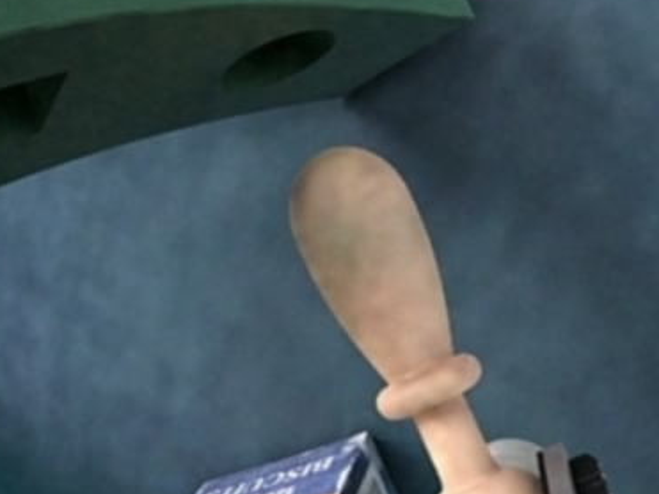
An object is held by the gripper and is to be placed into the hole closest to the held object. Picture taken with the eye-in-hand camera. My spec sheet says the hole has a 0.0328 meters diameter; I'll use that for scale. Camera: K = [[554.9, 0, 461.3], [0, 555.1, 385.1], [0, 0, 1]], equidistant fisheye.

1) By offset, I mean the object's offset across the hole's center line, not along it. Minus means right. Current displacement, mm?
-2.3 mm
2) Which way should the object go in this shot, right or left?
It should go left.
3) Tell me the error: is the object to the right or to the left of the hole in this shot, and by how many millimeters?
To the right, 2.3 millimeters
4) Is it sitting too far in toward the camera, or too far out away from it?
Too far out away from it
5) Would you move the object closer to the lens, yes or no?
Yes
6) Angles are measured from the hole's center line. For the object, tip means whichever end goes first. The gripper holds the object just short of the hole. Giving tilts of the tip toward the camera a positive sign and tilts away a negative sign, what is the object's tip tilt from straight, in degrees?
-14°
